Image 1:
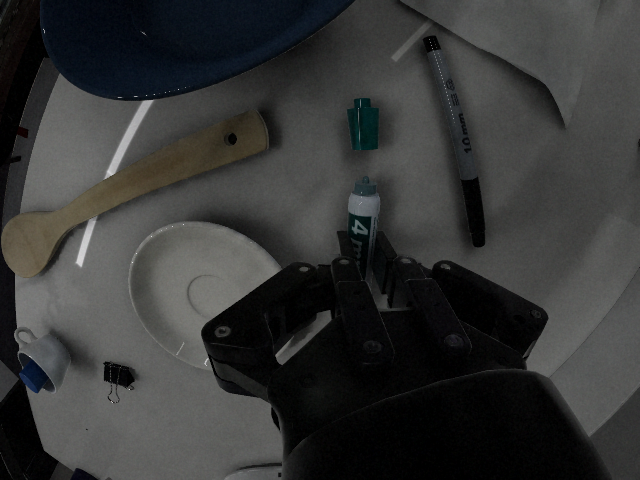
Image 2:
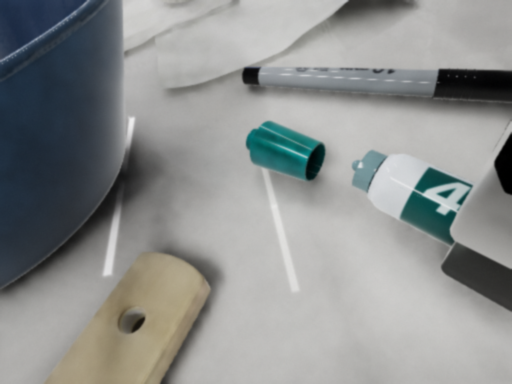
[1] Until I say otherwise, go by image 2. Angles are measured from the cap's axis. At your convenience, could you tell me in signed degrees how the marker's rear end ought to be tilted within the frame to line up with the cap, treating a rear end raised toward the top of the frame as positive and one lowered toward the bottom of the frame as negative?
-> +6°

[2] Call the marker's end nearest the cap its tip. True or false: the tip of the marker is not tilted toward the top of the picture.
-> False

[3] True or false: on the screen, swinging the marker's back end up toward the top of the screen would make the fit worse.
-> False

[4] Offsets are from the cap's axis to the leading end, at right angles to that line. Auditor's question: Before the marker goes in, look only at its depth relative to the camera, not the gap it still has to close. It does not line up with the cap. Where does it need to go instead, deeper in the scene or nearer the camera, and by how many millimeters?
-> Deeper in the scene, 6 mm

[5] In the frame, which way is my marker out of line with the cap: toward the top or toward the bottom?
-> top

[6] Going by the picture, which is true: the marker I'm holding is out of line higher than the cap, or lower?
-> higher
